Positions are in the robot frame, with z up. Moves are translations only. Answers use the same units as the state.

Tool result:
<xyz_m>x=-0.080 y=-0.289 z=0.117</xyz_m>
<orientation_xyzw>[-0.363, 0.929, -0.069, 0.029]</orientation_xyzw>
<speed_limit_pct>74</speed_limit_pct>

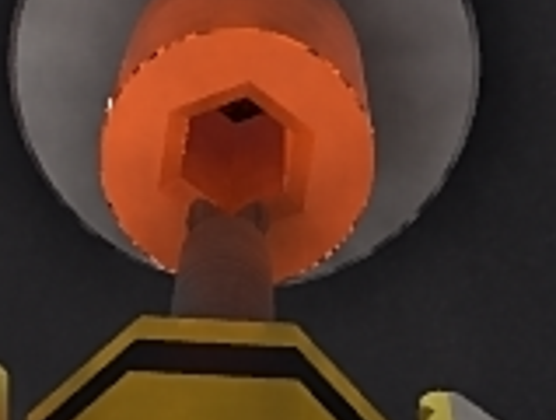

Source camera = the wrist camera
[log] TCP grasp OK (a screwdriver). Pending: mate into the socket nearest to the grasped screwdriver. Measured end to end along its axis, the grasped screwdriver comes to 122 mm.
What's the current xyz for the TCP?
x=-0.080 y=-0.289 z=0.117
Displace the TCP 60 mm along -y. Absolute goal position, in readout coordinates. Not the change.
x=-0.080 y=-0.349 z=0.117
